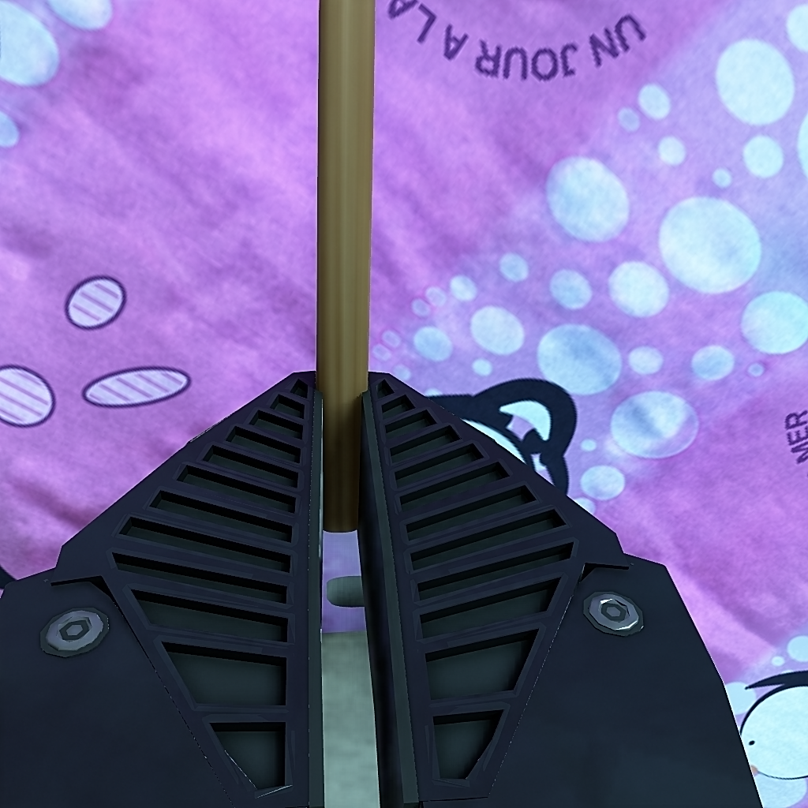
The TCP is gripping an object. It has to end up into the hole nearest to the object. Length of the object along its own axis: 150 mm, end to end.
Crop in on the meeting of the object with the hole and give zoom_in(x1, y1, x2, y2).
zoom_in(210, 340, 520, 650)
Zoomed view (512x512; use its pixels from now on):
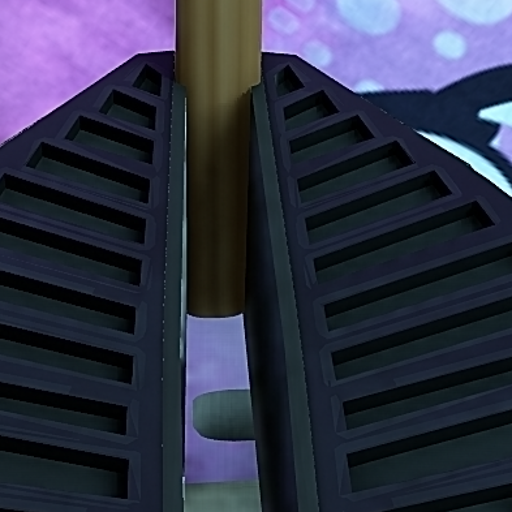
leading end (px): [214, 307]
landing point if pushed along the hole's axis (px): [214, 411]

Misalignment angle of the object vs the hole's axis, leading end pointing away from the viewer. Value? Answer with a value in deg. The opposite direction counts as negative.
+6

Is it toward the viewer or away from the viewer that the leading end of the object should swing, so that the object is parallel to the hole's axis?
toward
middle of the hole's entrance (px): [243, 414]
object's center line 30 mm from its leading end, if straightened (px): [216, 16]
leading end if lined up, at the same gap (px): [245, 310]
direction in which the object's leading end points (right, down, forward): [-0.05, 0.86, 0.51]

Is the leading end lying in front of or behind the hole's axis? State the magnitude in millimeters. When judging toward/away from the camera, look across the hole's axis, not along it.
behind, 0.4 mm
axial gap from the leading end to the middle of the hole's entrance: 12.6 mm
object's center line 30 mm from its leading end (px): [218, 30]
